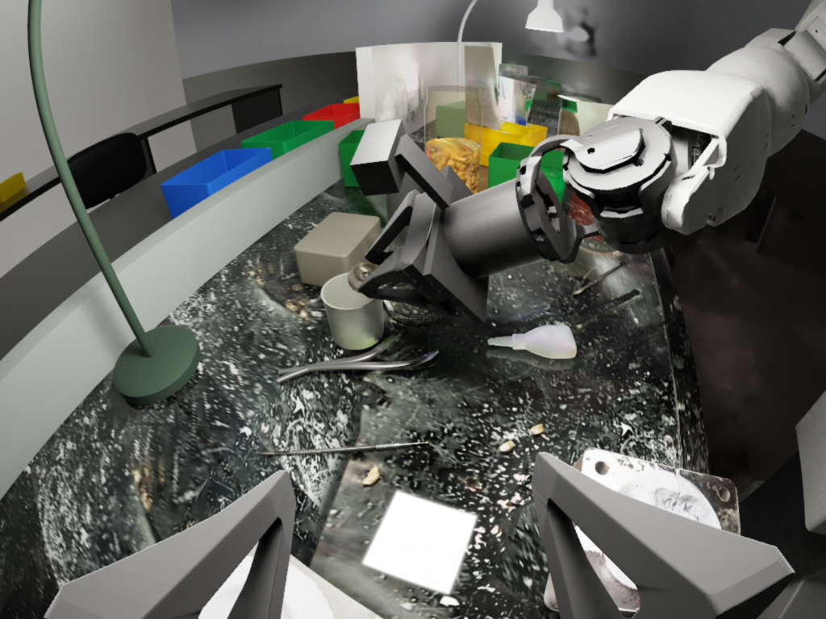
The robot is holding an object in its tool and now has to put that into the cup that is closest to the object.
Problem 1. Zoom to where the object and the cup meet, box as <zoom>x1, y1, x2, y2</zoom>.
<zoom>250, 210, 440, 400</zoom>
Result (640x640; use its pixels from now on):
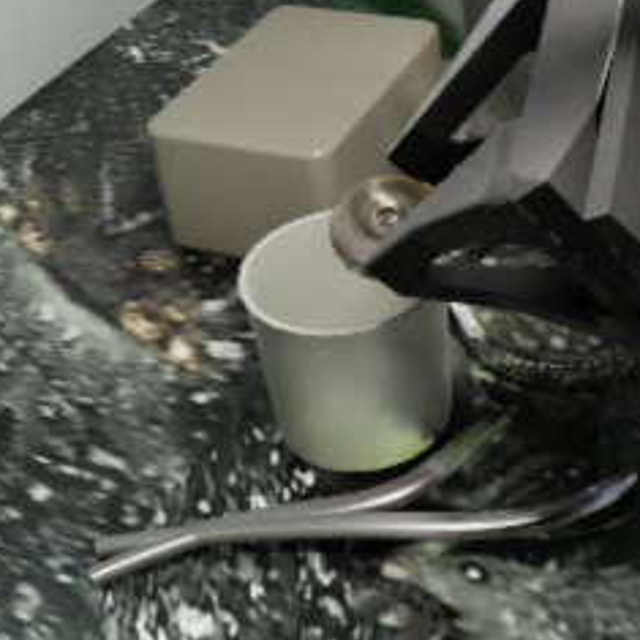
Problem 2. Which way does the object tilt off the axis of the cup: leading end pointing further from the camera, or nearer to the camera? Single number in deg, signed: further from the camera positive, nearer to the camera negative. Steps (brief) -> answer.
If it were straight, the object would be seen about 55° from end-on
It's seen about 36° from end-on
Its tail end leans 55 - 36 = 19° nearer to the camera, so its leading end points further from the camera
So: 19
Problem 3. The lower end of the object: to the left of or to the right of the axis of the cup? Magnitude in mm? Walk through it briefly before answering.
Leading end at [390, 231], cup at [343, 267]
Gap along the axis ≈ 24.8 mm
Pushed straight in, it lands at [398, 307]
Its miss has a component of 50.2 px to the right
Scale that way ≈ 3.62 px/mm
Offset = 50.2 / 3.62 = 13.9 mm
So: Right, 13.9 mm
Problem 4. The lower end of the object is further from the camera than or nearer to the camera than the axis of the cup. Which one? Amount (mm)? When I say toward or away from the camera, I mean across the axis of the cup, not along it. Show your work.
Leading end at [390, 231], cup at [343, 267]
Gap along the axis ≈ 24.8 mm
Pushed straight in, it lands at [398, 307]
Its miss has a component of 46.2 px nearer to the camera
Scale that way ≈ 2.17 px/mm
Offset = 46.2 / 2.17 = 21.3 mm
So: Nearer, 21.3 mm
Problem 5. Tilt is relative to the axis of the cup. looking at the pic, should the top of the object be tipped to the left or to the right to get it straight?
right
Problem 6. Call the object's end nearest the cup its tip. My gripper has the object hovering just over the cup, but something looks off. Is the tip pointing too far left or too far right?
Too far right.
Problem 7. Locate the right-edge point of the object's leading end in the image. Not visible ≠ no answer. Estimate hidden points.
[449, 221]
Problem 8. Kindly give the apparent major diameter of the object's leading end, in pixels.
120 px
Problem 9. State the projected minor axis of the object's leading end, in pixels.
97 px
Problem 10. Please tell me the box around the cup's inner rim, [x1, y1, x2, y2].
[245, 212, 440, 330]
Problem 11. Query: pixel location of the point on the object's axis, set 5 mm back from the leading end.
[387, 220]
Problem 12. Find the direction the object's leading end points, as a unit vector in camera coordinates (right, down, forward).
[0.03, 0.50, 0.86]
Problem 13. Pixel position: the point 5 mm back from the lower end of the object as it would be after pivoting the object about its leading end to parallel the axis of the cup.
[388, 215]
